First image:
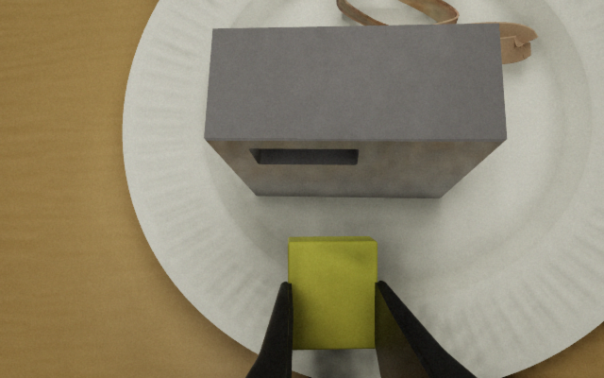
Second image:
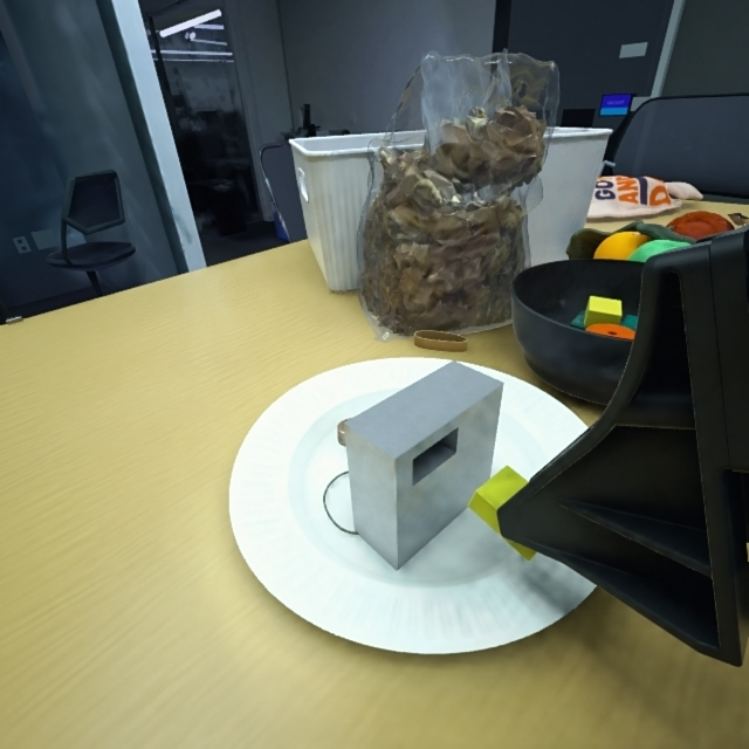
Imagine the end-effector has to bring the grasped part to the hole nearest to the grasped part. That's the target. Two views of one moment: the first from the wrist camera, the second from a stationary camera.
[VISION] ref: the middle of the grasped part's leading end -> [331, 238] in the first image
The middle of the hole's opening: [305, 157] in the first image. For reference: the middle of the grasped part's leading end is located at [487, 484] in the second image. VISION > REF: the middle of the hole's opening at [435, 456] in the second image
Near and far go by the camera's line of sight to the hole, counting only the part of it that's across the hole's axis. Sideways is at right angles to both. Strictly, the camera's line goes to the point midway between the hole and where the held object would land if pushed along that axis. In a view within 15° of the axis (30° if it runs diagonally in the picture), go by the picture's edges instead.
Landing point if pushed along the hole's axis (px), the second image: [446, 458]
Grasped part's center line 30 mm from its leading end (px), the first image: [331, 336]
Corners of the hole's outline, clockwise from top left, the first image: [247, 148], [359, 149], [357, 165], [258, 164]
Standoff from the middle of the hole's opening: 2.4 cm
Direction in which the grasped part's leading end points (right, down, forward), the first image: [0.00, -1.00, -0.03]
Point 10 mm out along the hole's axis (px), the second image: [452, 466]
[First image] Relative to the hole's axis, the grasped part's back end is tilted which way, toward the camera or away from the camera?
Away
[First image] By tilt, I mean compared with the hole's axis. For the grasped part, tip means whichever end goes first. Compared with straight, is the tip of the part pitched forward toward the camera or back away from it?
The tip is pitched forward toward the camera.
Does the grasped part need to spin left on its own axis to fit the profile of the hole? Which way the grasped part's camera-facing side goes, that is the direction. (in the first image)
Yes
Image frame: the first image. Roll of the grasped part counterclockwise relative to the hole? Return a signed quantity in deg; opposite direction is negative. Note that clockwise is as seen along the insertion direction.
-7
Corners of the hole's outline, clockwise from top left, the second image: [412, 459], [458, 426], [456, 453], [412, 486]
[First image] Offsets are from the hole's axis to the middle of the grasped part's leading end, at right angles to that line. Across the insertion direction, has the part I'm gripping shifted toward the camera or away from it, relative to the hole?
It has shifted away from the camera.
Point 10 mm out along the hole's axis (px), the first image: [304, 189]
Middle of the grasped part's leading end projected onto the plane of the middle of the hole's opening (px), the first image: [332, 163]
